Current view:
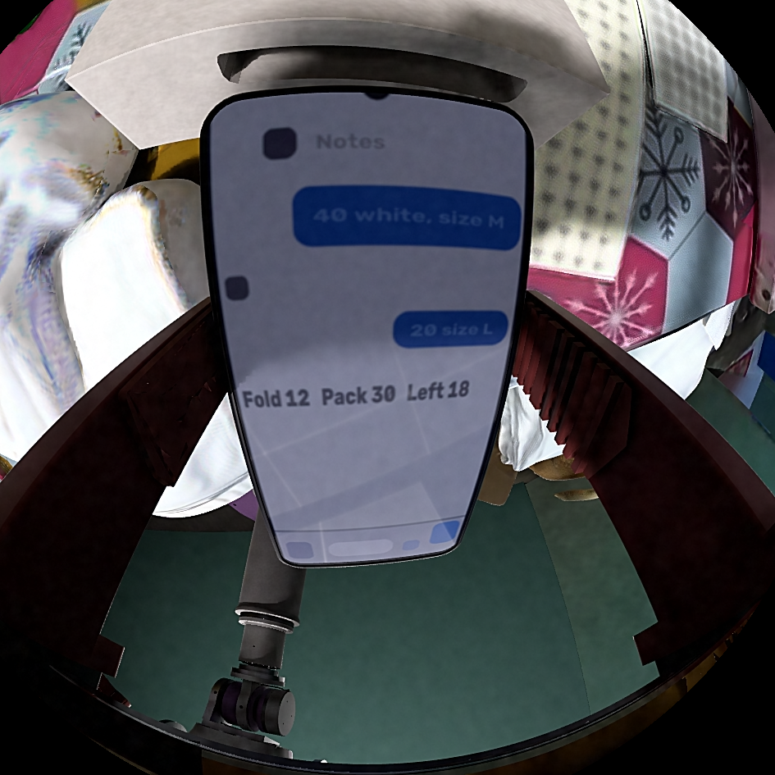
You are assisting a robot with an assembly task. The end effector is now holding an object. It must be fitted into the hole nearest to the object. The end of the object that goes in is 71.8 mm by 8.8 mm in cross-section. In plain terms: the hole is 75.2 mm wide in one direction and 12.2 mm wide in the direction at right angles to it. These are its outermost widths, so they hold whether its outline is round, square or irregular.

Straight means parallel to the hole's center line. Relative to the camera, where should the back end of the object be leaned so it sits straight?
Toward the camera
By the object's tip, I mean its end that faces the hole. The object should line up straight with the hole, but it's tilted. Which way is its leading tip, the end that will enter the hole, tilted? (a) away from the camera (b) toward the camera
b
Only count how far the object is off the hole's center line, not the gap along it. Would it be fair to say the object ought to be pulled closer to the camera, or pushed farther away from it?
pushed
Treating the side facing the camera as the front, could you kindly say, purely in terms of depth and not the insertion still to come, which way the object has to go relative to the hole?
Toward the back
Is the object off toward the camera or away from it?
toward
